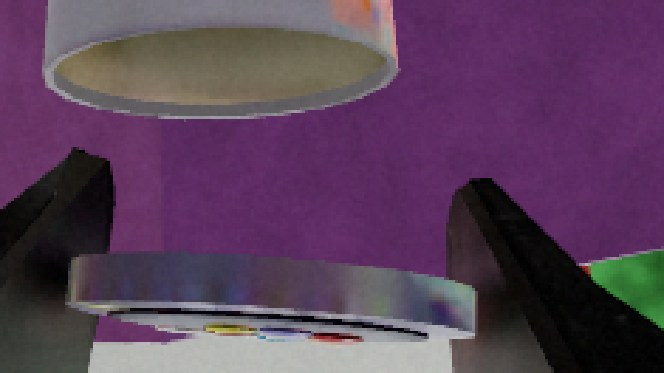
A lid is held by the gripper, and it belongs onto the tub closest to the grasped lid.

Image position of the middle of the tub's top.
[221, 79]
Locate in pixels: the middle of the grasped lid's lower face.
[269, 280]
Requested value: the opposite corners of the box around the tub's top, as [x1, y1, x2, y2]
[108, 46, 333, 105]
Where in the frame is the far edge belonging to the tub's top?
[224, 106]
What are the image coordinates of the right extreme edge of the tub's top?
[335, 75]
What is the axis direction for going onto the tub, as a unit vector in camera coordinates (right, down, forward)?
[-0.02, -0.96, 0.27]
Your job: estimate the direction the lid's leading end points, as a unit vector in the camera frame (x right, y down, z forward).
[0.07, -0.96, 0.28]
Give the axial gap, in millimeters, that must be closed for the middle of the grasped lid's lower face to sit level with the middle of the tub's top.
24.8 mm
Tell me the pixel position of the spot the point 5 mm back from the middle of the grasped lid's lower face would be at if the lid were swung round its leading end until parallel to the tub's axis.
[271, 323]
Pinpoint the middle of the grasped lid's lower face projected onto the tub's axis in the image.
[226, 281]
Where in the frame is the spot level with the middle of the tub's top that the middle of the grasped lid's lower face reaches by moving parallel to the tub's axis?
[262, 78]
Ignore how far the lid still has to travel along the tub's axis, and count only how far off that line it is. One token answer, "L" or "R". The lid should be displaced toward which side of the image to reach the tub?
L
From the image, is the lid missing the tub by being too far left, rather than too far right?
No
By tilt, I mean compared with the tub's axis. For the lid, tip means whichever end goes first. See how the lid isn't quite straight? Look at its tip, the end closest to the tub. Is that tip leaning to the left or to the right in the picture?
Right
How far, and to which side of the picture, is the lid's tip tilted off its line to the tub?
6° to the right
